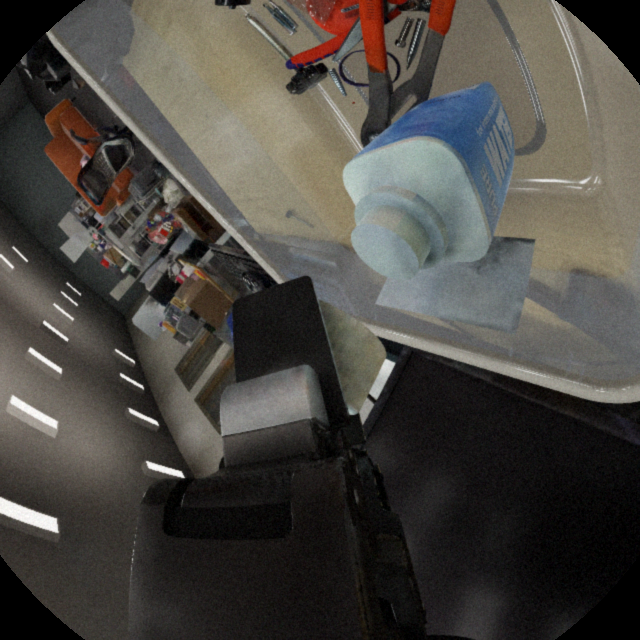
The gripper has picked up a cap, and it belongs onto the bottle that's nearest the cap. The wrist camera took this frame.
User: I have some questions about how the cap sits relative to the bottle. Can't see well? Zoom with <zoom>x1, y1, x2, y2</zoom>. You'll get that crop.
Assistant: <zoom>240, 180, 470, 410</zoom>
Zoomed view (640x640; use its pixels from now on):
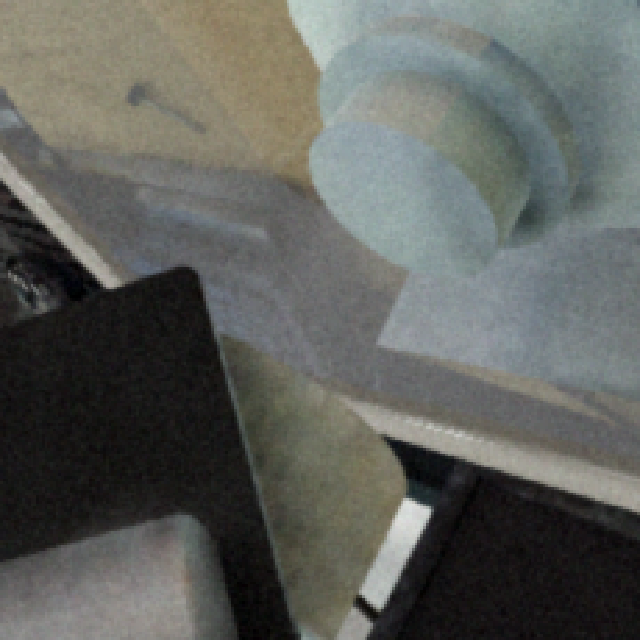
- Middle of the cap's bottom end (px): (245, 419)
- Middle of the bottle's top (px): (399, 205)
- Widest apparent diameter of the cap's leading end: 354 px
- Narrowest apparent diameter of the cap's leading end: 114 px
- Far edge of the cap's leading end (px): (220, 456)
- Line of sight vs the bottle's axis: 56°
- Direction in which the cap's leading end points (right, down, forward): [0.47, -0.82, 0.33]
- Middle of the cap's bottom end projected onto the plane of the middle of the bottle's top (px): (393, 209)
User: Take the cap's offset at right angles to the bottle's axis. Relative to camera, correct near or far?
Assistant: Near
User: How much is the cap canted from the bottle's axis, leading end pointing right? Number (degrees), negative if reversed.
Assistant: -6
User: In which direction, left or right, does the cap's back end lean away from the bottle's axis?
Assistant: Right
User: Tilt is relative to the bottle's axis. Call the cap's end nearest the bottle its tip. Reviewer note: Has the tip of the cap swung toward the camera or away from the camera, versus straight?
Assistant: The tip has swung 4° away from the camera.
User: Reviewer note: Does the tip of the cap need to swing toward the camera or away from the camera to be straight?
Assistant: The tip needs to swing 4° toward the camera.
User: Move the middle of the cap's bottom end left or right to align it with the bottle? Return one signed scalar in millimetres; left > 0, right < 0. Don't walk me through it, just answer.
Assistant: 0
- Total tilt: 8°
